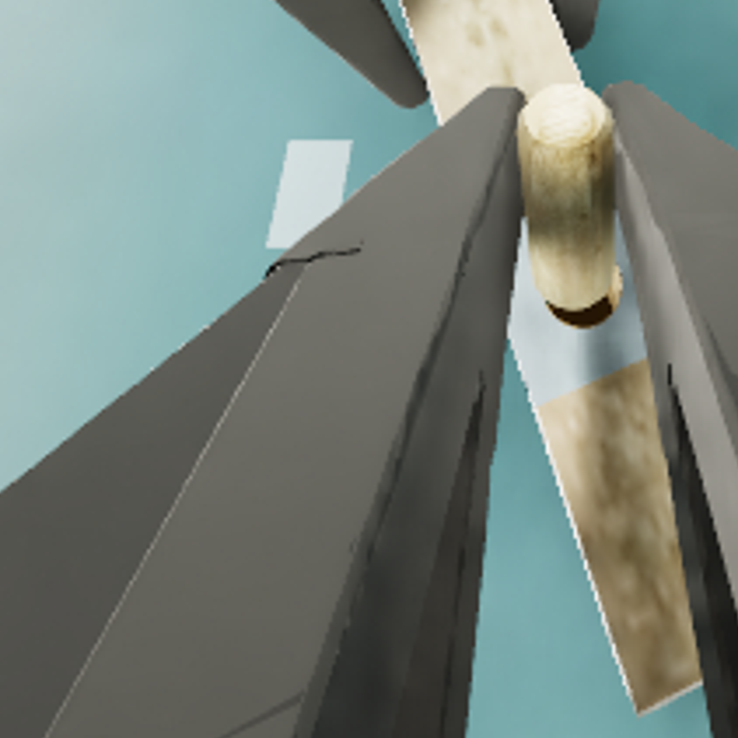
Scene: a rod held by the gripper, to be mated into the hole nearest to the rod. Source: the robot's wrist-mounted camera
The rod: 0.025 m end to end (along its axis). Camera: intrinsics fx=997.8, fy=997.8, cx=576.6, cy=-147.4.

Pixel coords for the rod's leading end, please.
(573, 277)
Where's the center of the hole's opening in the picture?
(581, 284)
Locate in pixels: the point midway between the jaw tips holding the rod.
(564, 117)
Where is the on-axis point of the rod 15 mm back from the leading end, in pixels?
(568, 185)
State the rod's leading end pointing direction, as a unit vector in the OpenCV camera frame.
[0.03, 0.79, 0.61]
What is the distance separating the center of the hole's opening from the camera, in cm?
10.9 cm
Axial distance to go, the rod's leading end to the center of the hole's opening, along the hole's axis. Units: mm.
Can't tell exactly when looking along the axis: about 0 to 7 mm. A look from the side would settle it.
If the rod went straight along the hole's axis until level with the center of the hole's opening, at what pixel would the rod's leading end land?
(573, 288)
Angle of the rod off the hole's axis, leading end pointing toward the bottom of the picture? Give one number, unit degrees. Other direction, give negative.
17
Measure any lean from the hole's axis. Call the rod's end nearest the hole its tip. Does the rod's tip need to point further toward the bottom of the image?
No
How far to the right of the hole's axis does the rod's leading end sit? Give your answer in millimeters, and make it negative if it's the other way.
-0.8
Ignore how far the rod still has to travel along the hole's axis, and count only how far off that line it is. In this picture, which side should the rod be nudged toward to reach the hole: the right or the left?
It should be nudged toward the right.
